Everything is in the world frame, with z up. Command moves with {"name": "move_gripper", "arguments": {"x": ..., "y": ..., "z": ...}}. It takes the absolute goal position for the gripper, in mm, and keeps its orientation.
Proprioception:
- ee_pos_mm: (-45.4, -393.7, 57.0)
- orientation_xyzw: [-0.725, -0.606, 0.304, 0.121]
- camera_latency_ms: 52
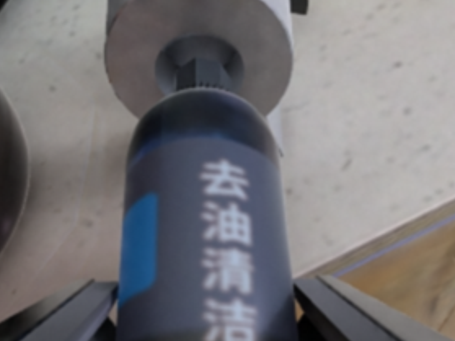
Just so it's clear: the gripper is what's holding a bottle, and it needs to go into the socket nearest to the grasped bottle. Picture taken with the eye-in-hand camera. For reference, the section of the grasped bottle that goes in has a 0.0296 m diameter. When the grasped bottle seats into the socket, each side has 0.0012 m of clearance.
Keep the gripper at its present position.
{"name": "move_gripper", "arguments": {"x": -45.4, "y": -393.7, "z": 57.0}}
